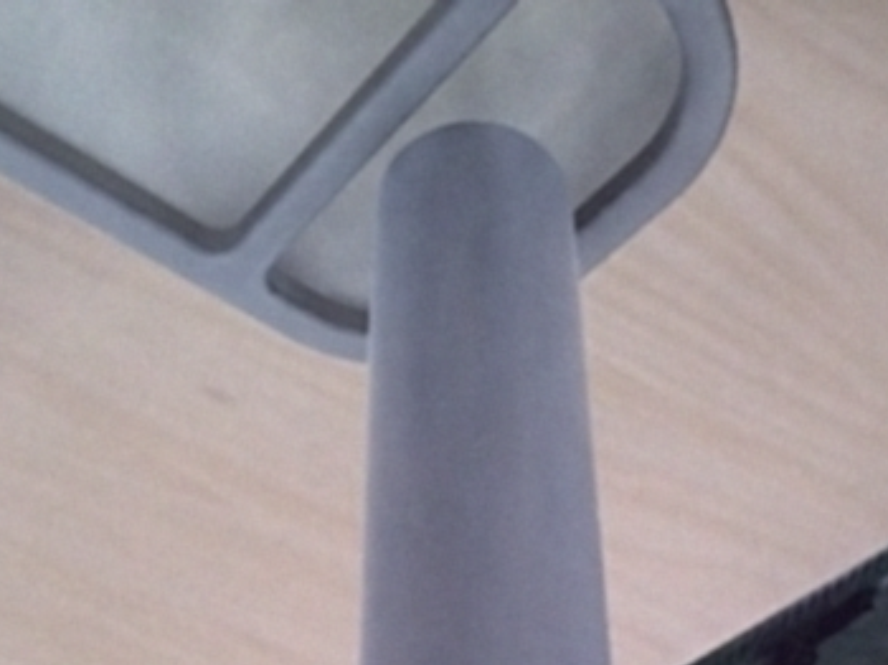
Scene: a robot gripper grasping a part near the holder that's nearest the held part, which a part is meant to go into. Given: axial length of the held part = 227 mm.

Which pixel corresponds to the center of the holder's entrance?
(486, 190)

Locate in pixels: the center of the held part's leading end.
(472, 198)

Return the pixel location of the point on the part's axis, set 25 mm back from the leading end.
(476, 334)

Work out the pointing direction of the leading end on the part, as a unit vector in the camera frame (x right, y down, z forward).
[0.00, -0.80, 0.59]

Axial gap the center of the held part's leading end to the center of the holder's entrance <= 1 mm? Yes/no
No

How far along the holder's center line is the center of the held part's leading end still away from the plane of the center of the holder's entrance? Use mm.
3.9 mm

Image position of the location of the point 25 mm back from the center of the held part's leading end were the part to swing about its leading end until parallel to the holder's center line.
(471, 337)

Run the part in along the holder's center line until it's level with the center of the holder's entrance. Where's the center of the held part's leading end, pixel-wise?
(472, 178)

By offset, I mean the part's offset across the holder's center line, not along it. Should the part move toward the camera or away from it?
away

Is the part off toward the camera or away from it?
toward

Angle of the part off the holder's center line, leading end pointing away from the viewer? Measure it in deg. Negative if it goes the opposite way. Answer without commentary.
1

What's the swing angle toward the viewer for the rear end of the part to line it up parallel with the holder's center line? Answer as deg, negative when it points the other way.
-1

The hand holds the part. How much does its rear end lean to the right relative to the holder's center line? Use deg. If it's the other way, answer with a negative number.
1

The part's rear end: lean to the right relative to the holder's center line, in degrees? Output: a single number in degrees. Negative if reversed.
1

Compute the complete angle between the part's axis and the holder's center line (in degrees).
2
